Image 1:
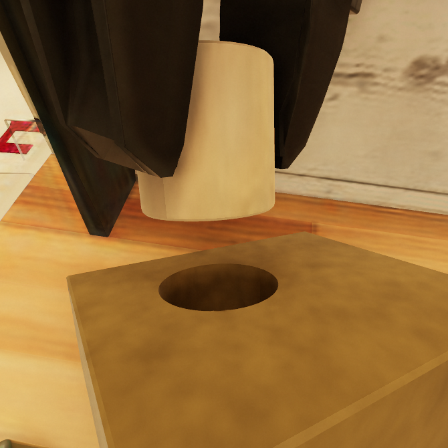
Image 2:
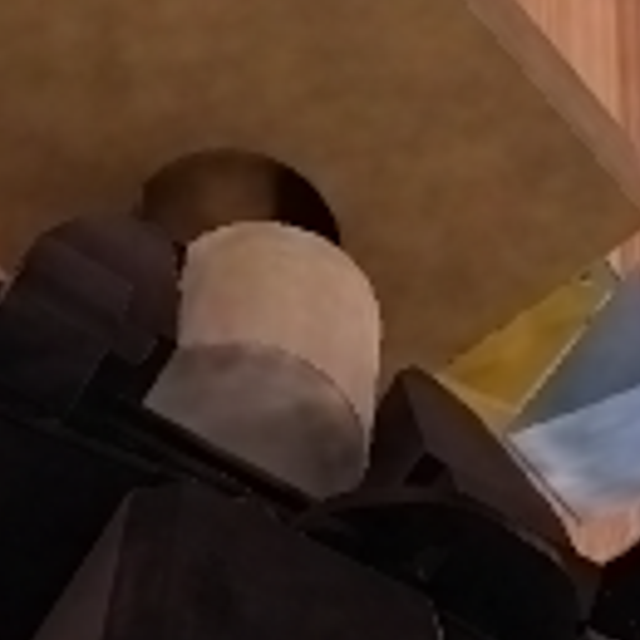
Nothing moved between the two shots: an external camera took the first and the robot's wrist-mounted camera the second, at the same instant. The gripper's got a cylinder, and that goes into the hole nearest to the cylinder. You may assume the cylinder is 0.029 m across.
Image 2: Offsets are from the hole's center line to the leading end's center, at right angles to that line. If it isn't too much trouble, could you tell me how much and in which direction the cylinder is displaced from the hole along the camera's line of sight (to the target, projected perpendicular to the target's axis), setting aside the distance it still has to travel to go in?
2 mm toward the camera
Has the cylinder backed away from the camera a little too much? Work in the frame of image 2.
No
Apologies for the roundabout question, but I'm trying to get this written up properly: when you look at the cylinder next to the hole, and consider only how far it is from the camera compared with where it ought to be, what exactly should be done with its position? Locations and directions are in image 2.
Move it farther from the camera
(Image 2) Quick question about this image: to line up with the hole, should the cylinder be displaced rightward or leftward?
It should be displaced leftward.
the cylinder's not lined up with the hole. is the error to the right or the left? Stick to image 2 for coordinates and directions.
to the right
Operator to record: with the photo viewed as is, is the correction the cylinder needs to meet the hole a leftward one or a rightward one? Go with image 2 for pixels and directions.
Leftward
